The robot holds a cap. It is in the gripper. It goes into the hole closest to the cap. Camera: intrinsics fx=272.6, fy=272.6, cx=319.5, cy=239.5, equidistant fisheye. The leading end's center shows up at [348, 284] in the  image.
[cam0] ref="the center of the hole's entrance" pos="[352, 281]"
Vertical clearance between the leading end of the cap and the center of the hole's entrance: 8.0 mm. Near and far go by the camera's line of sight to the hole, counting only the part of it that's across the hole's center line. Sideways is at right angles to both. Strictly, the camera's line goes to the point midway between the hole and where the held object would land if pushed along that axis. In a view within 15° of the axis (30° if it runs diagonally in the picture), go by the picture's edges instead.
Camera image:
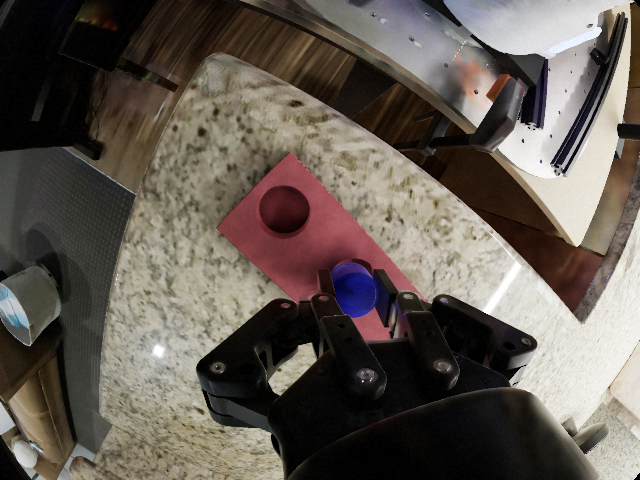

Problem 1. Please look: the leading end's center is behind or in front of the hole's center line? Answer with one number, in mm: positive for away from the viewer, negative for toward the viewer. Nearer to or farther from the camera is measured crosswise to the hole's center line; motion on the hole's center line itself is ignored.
-3.4
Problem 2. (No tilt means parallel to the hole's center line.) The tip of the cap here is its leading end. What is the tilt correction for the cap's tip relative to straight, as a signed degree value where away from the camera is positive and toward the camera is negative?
-5°
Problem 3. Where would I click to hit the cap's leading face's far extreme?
[356, 303]
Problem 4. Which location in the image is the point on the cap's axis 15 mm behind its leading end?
[352, 292]
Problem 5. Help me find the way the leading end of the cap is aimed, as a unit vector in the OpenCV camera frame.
[-0.06, -0.18, 0.98]
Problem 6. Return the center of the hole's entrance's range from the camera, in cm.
19.2 cm
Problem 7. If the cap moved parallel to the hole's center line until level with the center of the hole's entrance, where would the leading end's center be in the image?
[346, 279]
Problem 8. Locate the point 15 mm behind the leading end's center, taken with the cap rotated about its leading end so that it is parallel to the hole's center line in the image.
[352, 294]
